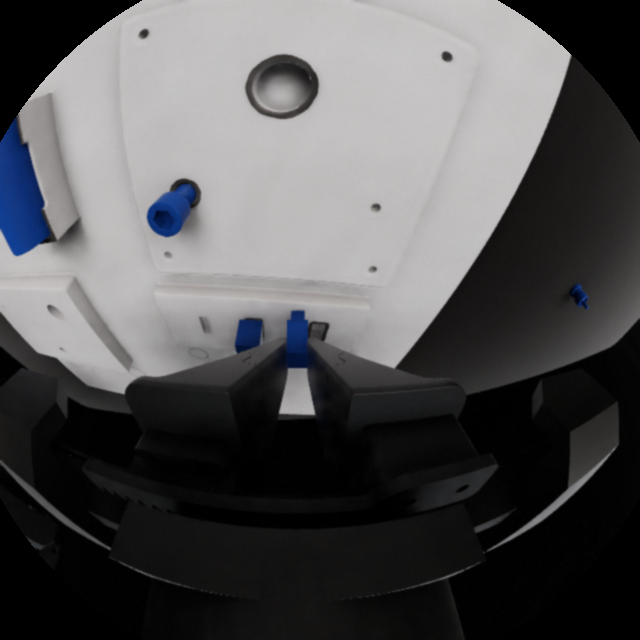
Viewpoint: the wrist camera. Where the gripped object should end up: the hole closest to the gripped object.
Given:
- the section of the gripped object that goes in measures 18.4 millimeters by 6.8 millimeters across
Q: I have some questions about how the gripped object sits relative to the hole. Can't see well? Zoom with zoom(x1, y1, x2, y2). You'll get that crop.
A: zoom(240, 280, 370, 410)
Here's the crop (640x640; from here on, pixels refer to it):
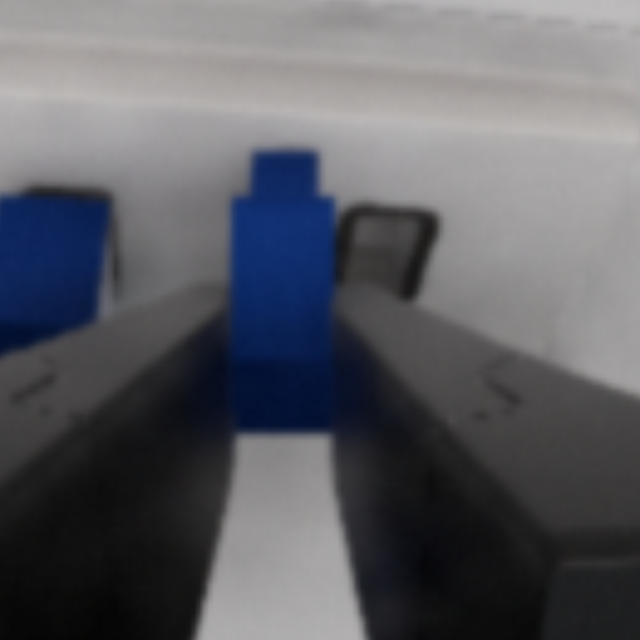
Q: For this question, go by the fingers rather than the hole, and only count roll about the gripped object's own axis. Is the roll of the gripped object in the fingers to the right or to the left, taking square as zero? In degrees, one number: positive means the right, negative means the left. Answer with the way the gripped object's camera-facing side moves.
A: 0.0
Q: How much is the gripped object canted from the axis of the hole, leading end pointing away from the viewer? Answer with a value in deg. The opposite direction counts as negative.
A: 15.7
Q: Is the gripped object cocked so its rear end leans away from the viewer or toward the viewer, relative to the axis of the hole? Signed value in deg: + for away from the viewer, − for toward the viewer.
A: -15.7
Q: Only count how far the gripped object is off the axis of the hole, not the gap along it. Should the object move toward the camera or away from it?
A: away
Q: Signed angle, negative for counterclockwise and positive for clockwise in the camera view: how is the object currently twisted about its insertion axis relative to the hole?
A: -6.1°
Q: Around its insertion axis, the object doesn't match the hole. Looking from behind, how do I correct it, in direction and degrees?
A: Clockwise by 6.1°
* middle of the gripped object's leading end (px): (286, 221)
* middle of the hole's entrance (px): (378, 267)
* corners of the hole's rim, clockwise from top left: (357, 215), (424, 219), (396, 314), (335, 310)
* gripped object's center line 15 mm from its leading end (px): (284, 314)
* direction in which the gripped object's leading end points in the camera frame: [-0.05, -0.59, 0.81]
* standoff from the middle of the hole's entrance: 3 mm
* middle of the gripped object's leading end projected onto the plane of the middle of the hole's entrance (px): (286, 202)
